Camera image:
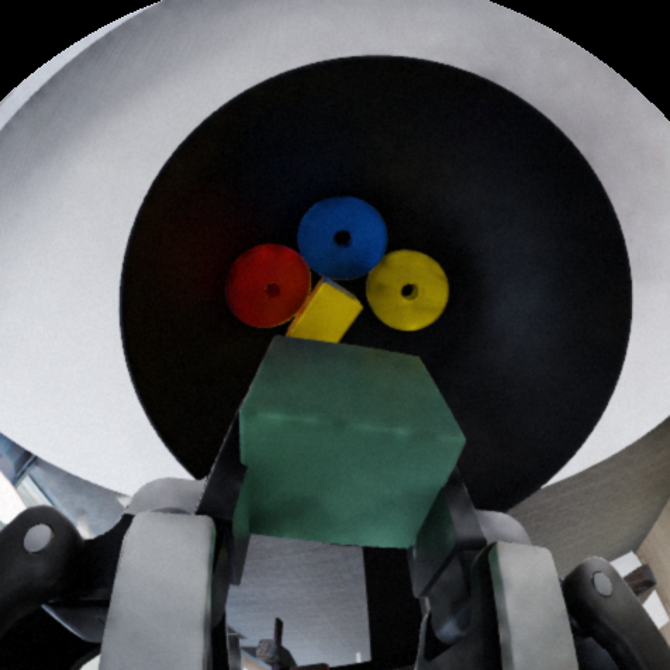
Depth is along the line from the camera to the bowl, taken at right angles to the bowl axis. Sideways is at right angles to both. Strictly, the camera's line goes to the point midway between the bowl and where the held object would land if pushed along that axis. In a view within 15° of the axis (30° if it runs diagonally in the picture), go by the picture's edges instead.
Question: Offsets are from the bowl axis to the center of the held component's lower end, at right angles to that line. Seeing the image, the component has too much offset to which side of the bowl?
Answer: The left

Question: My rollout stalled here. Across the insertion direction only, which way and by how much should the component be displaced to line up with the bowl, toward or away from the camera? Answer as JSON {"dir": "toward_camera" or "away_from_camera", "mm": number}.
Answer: {"dir": "toward_camera", "mm": 1}

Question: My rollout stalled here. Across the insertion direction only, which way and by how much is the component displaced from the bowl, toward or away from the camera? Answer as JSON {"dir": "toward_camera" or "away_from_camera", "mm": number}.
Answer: {"dir": "away_from_camera", "mm": 1}

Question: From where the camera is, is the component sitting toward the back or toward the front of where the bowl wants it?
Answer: back
